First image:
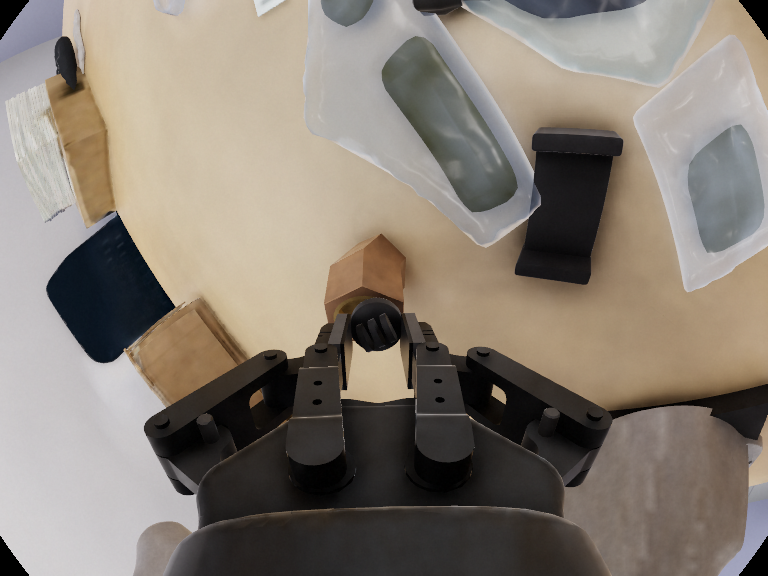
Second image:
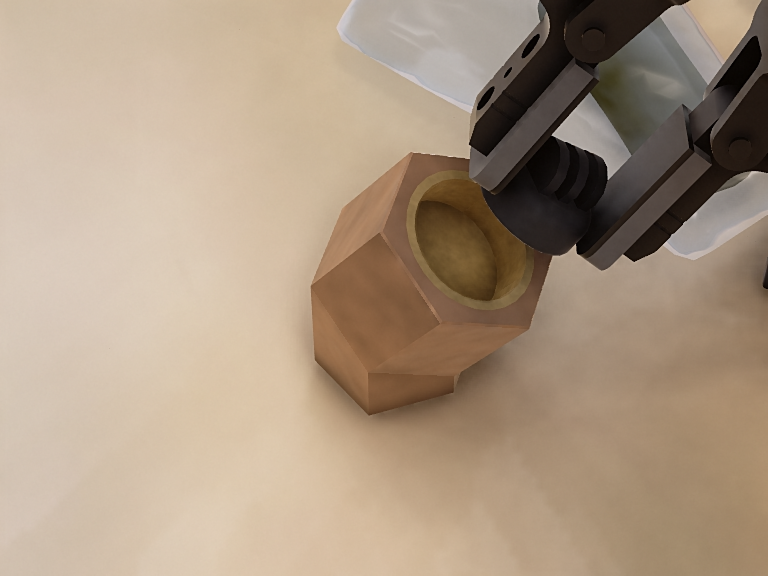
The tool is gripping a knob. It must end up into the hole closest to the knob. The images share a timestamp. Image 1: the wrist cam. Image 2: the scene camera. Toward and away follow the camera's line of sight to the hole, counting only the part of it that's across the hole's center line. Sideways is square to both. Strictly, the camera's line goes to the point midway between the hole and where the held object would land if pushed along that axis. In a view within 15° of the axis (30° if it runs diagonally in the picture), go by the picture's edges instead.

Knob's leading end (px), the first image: [376, 321]
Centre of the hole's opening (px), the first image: [365, 318]
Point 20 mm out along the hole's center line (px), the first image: [364, 347]
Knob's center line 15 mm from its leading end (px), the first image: [376, 334]
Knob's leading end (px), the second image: [524, 213]
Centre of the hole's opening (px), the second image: [471, 239]
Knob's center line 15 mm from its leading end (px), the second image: [565, 169]
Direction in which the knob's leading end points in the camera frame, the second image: [-0.59, 0.65, 0.48]
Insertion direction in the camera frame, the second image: [-0.51, 0.37, 0.78]
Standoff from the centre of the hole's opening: 9.0 mm
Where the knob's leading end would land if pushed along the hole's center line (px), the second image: [502, 229]
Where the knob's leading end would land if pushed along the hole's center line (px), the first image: [376, 308]
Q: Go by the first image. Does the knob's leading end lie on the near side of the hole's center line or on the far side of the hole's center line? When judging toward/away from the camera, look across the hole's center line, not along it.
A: Near side
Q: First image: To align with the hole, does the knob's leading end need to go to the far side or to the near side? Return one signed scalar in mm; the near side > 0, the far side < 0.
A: -8.0
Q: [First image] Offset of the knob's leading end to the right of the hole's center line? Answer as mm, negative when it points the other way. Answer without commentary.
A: 6.2
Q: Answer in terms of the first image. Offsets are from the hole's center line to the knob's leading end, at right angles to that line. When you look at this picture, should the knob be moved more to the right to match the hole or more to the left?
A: left
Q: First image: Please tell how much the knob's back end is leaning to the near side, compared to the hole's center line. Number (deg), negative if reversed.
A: 24
